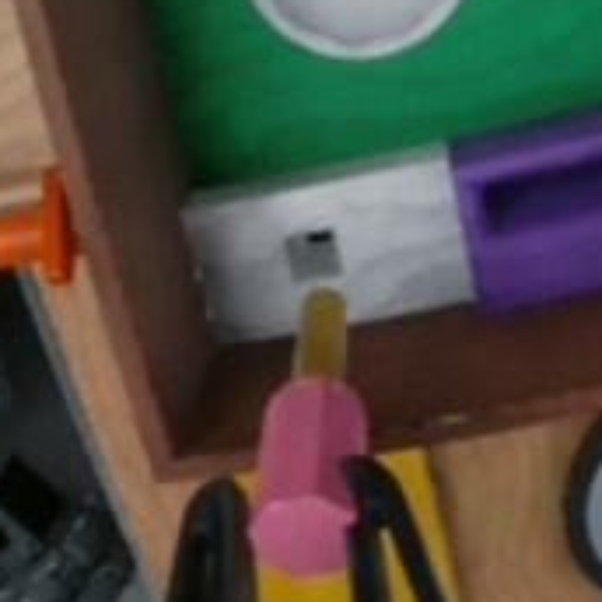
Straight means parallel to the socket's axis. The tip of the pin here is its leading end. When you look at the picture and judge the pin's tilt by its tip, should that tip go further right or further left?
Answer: The tip should go further right.
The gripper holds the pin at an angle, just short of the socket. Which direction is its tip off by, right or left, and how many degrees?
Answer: Left, 3 degrees
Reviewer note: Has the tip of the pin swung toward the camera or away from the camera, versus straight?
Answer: The tip has swung 5° toward the camera.
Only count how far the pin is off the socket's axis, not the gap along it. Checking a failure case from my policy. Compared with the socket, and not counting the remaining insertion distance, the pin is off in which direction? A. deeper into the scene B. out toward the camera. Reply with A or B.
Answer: B
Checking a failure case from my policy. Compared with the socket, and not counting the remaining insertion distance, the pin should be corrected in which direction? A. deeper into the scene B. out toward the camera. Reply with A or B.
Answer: A
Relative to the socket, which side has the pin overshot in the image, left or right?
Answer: Right
